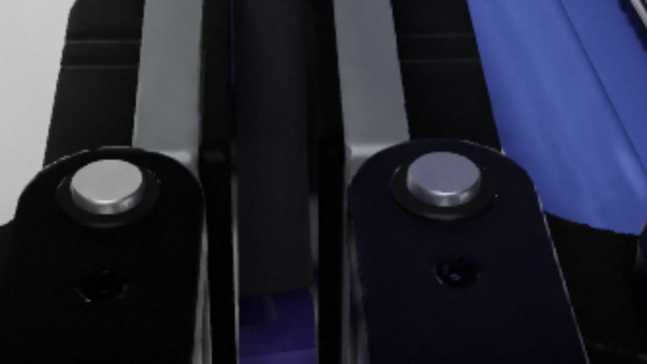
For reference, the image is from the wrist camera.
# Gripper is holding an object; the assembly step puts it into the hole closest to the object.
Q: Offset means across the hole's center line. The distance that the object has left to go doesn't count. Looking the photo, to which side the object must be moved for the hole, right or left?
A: Left

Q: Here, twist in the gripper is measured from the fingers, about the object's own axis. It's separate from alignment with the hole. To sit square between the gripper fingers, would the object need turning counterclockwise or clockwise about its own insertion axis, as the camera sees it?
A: Clockwise

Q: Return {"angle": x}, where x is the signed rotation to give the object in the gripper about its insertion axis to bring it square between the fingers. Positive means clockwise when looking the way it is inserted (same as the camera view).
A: {"angle": 11}
